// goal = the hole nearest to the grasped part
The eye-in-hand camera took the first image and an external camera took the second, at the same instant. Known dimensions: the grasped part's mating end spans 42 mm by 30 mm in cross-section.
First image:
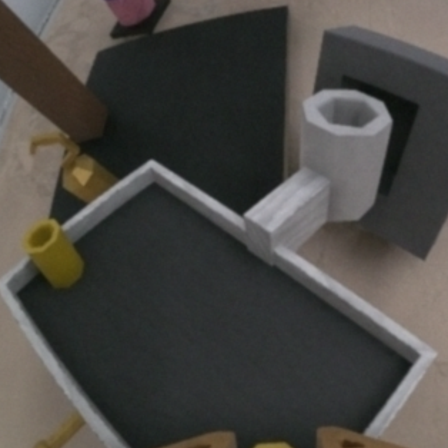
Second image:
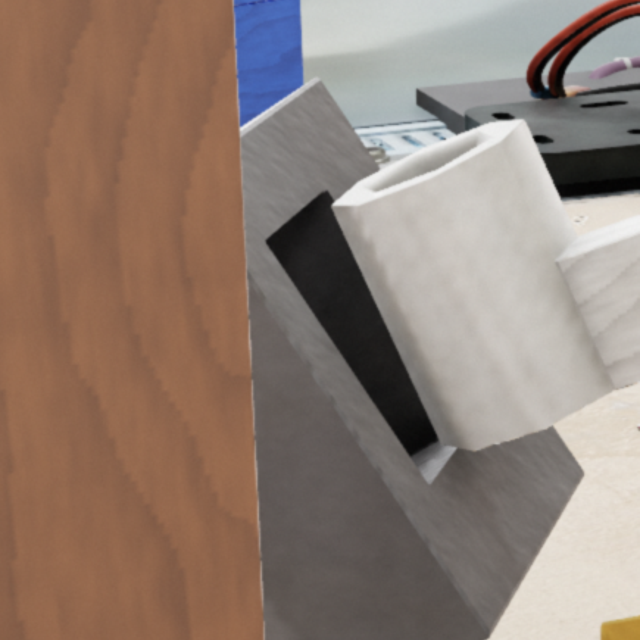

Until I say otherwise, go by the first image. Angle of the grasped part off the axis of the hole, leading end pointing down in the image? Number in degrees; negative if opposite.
-1
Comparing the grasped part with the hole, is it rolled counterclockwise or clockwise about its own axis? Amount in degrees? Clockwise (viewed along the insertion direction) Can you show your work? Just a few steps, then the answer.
Across its leading end, its midline runs from [346, 131] to [378, 147]
Matched to the hole, that would run from [346, 131] to [378, 148]
So it's rolled about 1° counterclockwise
=> counterclockwise, 1°
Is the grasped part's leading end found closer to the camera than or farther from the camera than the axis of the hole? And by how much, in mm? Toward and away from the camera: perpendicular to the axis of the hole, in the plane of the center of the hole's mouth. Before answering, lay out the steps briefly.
The first image: leading end at [362, 139], hole at [367, 137]
The second image: leading end at [399, 312], hole at [375, 331]
Let g be the gap along the axis, d the offset away from the first image's camera, and s the offset downward in the first image
s ≈ -0.4 mm
In the first image it looks 2.2 mm out along the axis: 0.51 g + 0.86 d = 2.2
In the second image it looks 4.8 mm out along the axis: 0.93 g - 0.17 d + 0.34 s = 4.8
Solving: g = 5.2 mm, d = -0.5 mm
=> closer, 0.5 mm
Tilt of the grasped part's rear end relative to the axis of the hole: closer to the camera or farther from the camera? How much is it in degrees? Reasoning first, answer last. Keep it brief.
Leading end at [362, 139]
50 mm back along its center line: [281, 204]
If it were straight, that would be at [295, 191]
The difference has a component of 22.5 px farther from the camera
At about 2.18 px/mm, that's 22.5 / 2.18 = 10.3 mm
Its rear end leans asin(10.3 / 50) = 12° that way, so its leading end points closer to the camera
=> farther, 12°
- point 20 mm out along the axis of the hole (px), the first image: [345, 153]
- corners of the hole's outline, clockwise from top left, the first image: [342, 74], [419, 104], [387, 197], [323, 165]
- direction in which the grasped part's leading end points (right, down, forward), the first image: [0.65, -0.64, 0.40]
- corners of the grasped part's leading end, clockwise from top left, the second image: [326, 208], [361, 178], [469, 412], [438, 449]
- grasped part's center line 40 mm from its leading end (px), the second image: [627, 233]
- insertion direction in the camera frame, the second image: [-0.74, 0.50, 0.45]
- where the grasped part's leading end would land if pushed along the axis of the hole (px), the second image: [373, 328]
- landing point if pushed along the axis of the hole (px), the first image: [367, 135]
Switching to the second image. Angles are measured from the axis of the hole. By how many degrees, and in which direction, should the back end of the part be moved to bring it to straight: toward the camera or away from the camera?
5°, away from the camera
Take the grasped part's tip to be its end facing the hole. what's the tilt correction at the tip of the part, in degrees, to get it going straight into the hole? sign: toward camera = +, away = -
+5°
